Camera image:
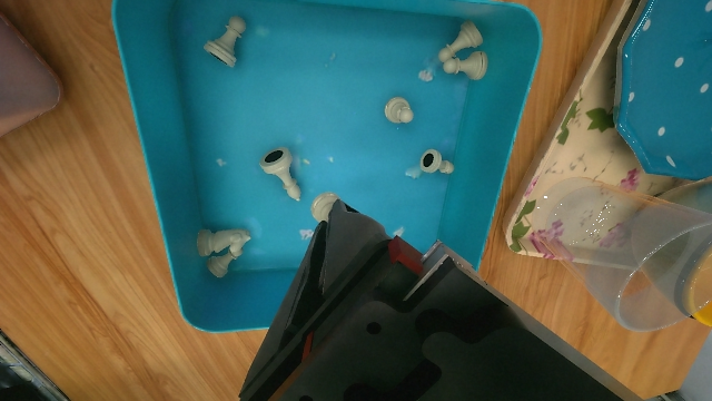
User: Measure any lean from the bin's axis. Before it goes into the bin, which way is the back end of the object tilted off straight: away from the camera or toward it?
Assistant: The back end is tilted 8° away from the camera.

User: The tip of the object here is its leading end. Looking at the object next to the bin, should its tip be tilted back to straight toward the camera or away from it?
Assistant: Its tip should be tilted back away from the camera.

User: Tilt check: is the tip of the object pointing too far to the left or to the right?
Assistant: left

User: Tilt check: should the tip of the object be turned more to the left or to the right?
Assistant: right

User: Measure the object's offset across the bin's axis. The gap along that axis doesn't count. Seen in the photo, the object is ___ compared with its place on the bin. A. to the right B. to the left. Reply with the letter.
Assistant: B

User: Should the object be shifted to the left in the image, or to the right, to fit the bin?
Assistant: It should be shifted to the right.

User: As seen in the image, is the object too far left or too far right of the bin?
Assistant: Too far left

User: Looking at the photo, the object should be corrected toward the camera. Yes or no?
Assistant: Yes

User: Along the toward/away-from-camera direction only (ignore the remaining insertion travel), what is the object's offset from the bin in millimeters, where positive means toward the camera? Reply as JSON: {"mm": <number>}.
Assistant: {"mm": -1}
